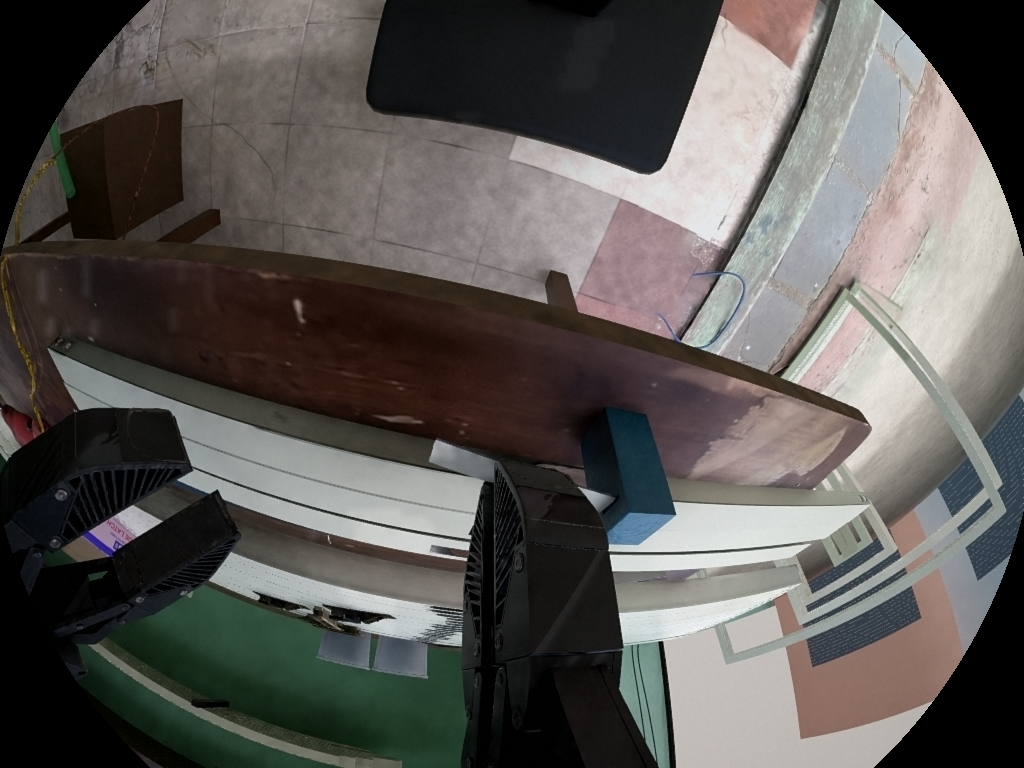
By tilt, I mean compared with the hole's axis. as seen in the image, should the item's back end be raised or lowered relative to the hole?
it should be lowered.
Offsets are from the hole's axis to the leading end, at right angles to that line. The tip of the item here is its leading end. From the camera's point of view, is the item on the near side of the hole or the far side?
The near side.
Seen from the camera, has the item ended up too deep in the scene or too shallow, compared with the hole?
Too shallow
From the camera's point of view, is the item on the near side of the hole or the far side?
The near side.
